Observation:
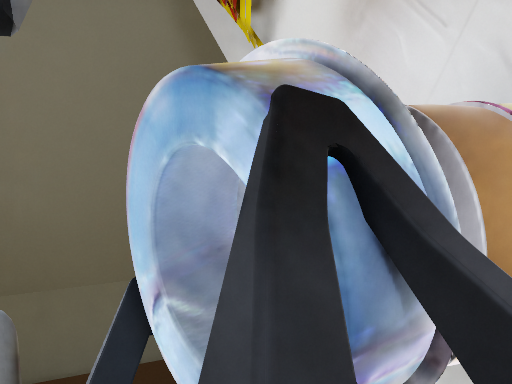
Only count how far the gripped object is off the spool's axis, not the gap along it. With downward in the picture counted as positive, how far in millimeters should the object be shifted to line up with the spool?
+4 mm
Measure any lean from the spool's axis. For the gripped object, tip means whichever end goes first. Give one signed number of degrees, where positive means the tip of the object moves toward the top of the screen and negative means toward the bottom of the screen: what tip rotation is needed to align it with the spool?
-8.0
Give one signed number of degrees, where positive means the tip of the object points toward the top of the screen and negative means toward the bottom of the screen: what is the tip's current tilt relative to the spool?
8.0
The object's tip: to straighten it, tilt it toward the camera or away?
Toward, by 13.6°.
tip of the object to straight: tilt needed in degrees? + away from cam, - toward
-13.6°
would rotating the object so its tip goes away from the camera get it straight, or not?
no
